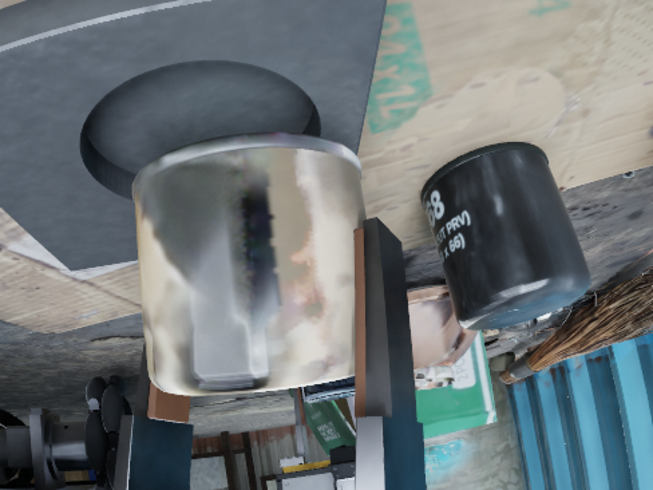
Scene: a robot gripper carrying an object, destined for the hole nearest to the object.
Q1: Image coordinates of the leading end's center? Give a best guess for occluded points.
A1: (246, 177)
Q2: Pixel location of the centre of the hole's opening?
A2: (201, 148)
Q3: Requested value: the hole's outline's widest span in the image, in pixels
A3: 242 px
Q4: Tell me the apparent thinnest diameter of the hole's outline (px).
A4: 146 px
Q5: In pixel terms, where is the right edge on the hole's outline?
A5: (320, 135)
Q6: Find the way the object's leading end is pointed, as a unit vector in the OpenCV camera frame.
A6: [-0.11, -0.98, 0.15]
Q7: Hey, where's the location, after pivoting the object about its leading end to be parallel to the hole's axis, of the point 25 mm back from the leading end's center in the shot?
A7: (257, 253)
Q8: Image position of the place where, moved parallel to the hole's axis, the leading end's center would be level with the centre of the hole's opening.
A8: (242, 151)
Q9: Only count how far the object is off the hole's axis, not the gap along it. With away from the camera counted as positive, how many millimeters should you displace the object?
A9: -4.2 mm
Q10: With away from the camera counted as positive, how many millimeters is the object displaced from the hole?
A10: 4.2 mm
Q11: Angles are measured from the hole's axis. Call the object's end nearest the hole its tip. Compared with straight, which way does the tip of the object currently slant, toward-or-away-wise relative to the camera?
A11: Toward the camera
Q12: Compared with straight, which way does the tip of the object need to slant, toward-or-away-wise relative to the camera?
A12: Away from the camera
